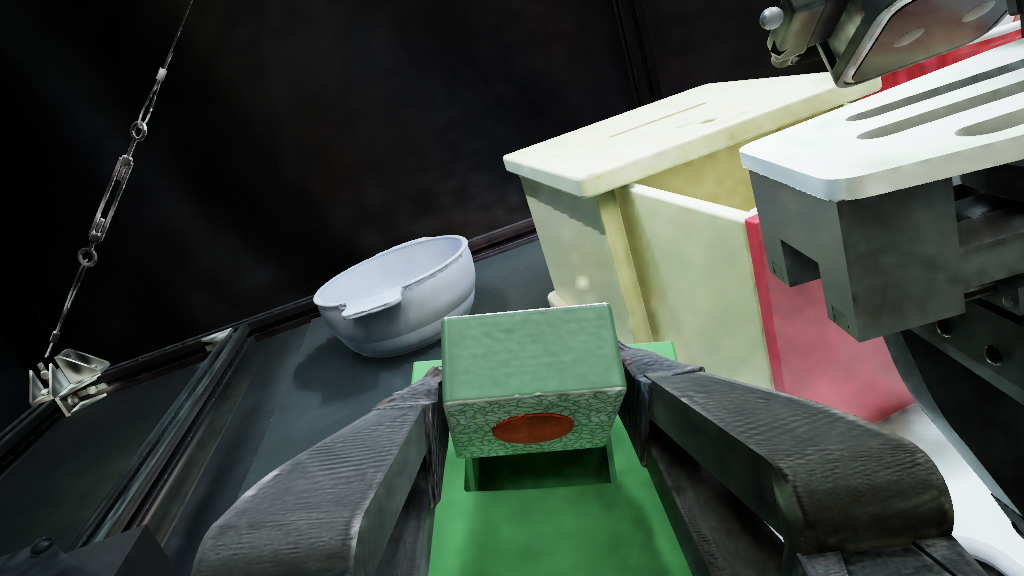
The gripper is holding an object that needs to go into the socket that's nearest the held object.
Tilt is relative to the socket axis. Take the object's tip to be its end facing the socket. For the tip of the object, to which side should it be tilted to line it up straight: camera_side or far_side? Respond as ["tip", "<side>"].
["tip", "camera_side"]
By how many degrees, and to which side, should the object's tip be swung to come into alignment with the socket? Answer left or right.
4 degrees, right
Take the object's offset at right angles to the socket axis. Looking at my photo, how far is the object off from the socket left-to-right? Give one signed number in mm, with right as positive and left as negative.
-1 mm
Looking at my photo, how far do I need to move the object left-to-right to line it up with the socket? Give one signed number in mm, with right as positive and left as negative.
+1 mm
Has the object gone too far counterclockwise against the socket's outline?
Yes
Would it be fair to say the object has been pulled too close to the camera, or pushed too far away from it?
pushed
